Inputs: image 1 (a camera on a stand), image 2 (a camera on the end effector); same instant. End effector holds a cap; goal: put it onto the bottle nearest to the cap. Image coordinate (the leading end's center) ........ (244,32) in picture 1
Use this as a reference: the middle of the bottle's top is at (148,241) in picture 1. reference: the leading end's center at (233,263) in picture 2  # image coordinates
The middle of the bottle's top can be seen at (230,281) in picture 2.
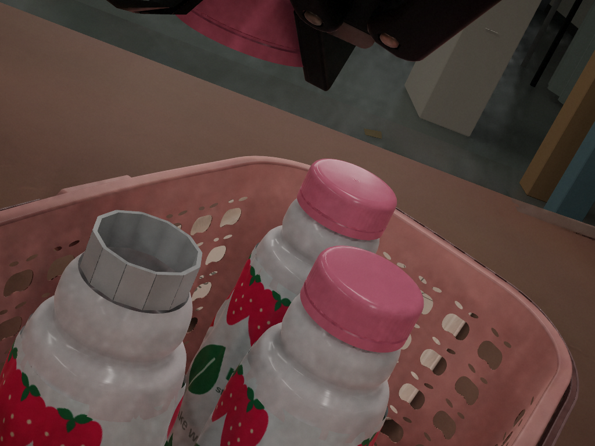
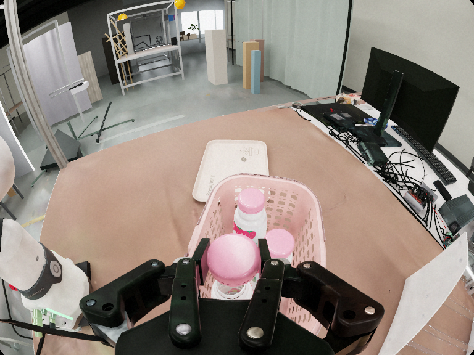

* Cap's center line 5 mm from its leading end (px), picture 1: (251,14)
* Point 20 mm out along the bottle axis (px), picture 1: (170,185)
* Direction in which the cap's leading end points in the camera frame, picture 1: [-0.37, 0.84, 0.39]
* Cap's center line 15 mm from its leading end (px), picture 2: (232,255)
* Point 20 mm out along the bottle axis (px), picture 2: (229,276)
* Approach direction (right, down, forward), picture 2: [0.02, 0.73, 0.68]
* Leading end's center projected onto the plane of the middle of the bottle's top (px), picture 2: (236,287)
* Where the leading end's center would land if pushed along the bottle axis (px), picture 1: (156,257)
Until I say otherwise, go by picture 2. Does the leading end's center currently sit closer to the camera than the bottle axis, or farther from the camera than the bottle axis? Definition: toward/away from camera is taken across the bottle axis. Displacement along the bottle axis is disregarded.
Closer
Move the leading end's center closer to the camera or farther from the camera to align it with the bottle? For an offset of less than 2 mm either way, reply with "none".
Farther
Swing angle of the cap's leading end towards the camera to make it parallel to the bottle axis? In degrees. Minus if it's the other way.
-1
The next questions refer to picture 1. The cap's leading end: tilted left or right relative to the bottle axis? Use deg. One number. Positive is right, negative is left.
+1
